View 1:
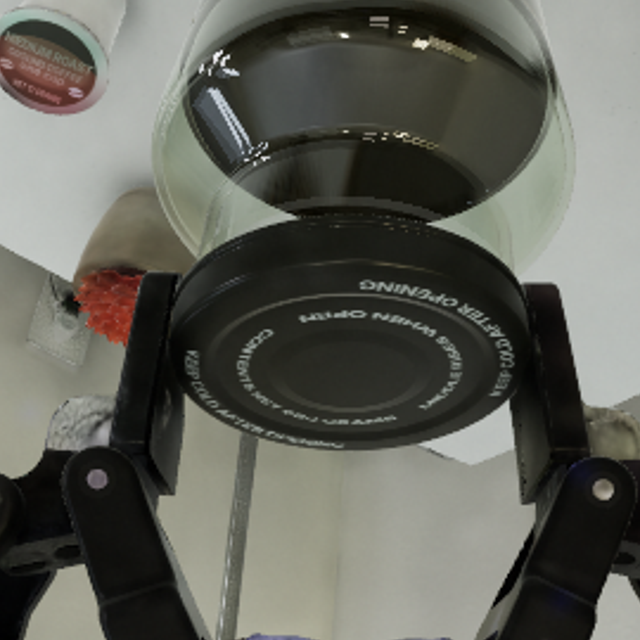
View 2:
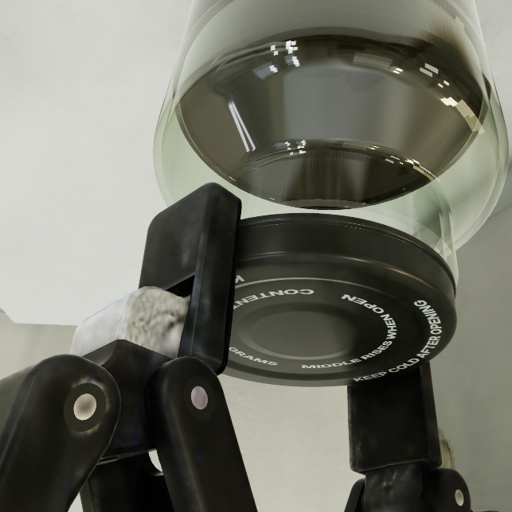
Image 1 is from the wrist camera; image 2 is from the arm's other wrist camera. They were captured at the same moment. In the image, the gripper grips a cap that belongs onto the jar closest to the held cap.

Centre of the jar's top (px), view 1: (353, 308)
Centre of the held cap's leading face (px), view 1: (349, 332)
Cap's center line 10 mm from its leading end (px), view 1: (349, 378)
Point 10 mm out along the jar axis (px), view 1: (350, 353)
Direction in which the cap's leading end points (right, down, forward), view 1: [0.01, -0.73, 0.68]
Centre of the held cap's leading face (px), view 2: (303, 297)
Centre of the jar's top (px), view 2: (321, 283)
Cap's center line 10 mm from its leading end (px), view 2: (303, 337)
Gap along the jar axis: 2 mm
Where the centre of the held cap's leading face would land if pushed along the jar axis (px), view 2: (304, 289)
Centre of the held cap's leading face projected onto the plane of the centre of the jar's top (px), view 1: (350, 323)

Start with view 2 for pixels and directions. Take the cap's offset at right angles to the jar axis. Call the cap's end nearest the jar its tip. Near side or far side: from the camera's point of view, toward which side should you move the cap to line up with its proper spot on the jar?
Near side

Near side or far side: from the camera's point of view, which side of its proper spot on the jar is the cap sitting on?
Far side

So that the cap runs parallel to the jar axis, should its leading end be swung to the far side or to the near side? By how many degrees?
Far side, 3°

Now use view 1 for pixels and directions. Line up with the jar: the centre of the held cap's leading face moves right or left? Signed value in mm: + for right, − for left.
0
